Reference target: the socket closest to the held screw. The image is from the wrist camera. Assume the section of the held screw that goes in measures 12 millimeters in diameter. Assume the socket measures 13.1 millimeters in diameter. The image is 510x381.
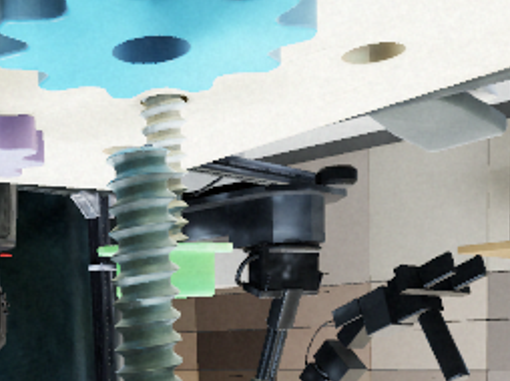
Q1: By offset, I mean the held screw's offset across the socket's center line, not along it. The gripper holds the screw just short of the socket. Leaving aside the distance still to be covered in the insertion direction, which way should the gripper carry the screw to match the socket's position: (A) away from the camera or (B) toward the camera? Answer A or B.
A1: A
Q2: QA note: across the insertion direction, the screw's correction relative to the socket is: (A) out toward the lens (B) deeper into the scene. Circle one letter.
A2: B
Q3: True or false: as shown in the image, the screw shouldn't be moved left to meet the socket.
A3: True
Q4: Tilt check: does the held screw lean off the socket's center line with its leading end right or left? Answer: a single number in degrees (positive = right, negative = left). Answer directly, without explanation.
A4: 0.0
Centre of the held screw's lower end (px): [137, 151]
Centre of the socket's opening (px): [151, 50]
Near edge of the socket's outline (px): [151, 36]
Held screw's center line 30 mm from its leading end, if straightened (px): [144, 329]
